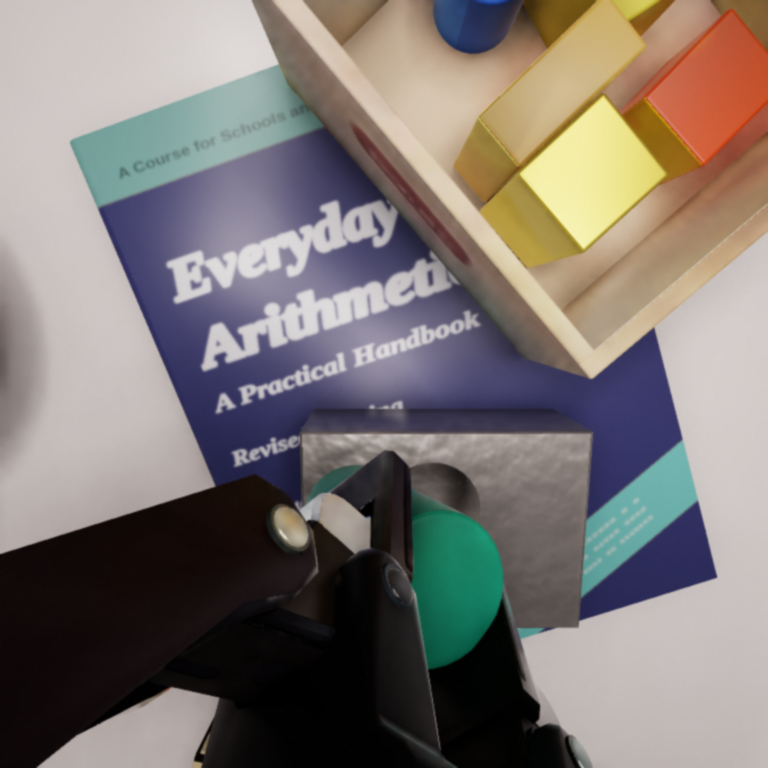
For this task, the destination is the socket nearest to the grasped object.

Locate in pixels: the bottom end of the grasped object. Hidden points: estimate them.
[351, 513]

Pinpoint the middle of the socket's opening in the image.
[431, 509]

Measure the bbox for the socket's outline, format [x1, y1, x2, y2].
[382, 462, 480, 555]

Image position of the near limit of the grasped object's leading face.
[345, 465]

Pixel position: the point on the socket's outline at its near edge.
[428, 462]

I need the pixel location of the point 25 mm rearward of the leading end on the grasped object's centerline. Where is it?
[377, 536]

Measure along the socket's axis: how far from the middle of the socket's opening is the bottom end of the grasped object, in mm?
7 mm

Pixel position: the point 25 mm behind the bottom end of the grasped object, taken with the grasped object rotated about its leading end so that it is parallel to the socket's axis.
[346, 554]

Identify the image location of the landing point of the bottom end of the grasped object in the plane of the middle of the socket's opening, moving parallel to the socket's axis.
[352, 503]

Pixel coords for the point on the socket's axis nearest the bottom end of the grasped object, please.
[433, 519]

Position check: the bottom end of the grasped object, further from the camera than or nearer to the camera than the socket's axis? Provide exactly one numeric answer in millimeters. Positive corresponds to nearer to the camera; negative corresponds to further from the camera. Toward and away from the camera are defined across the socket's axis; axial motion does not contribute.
4

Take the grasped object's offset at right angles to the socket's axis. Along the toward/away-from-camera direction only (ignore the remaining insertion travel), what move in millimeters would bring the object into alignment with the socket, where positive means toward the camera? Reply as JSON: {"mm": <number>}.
{"mm": -4}

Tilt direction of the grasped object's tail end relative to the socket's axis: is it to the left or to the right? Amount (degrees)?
Right, 19°

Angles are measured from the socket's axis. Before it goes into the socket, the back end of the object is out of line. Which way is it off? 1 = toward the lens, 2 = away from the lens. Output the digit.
1

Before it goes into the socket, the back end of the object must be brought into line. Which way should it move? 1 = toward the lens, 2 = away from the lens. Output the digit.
2
